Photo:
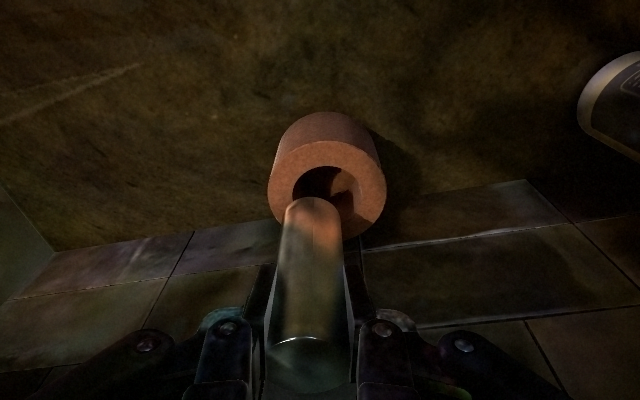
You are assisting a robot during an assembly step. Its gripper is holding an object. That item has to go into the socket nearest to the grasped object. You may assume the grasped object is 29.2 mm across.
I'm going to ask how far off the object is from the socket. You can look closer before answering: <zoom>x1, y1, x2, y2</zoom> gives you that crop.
<zoom>140, 80, 460, 400</zoom>
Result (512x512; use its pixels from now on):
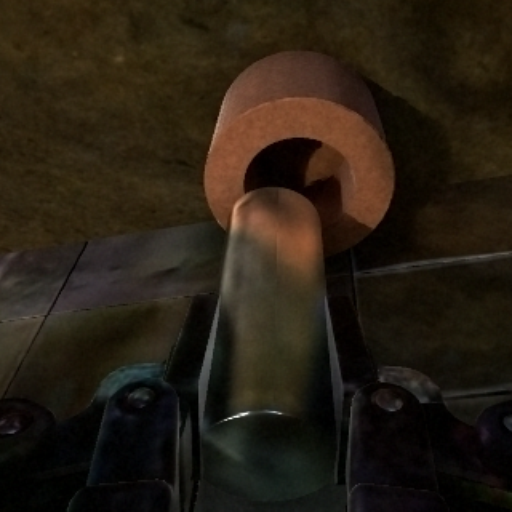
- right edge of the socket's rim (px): [355, 188]
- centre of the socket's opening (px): [299, 187]
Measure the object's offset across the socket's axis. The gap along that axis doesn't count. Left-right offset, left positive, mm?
8 mm
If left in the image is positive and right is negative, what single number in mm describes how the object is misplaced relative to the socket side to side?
+8 mm
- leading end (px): [274, 225]
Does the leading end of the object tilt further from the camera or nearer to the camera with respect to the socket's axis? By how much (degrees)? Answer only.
0.5° further
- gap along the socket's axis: 2 mm
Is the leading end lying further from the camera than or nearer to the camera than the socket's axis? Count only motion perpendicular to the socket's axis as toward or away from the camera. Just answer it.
further
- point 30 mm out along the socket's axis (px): [300, 249]
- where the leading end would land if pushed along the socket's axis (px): [274, 221]
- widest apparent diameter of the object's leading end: 93 px
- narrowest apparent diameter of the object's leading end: 75 px
